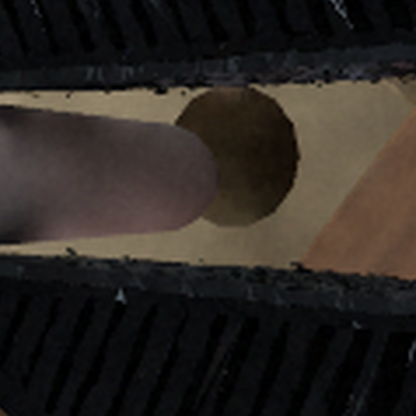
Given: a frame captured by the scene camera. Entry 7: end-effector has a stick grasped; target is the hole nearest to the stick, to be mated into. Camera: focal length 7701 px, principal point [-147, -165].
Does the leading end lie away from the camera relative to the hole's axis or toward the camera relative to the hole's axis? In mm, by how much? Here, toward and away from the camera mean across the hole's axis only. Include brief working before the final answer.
Leading end at [185, 178], hole at [233, 155]
Gap along the axis ≈ 13.7 mm
Pushed straight in, it lands at [251, 180]
Its miss has a component of 18.8 px toward the camera
Scale that way ≈ 10.99 px/mm
Offset = 18.8 / 10.99 = 1.7 mm
Answer: toward, 1.7 mm
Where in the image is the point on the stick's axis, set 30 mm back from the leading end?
[34, 175]
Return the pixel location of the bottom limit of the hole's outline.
[230, 228]
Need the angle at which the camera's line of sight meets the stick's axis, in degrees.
23°
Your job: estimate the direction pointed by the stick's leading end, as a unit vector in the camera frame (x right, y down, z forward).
[0.43, 0.05, 0.90]
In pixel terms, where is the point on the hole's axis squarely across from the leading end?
[167, 153]
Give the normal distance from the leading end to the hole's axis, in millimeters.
2.6 mm
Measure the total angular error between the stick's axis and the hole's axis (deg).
0°
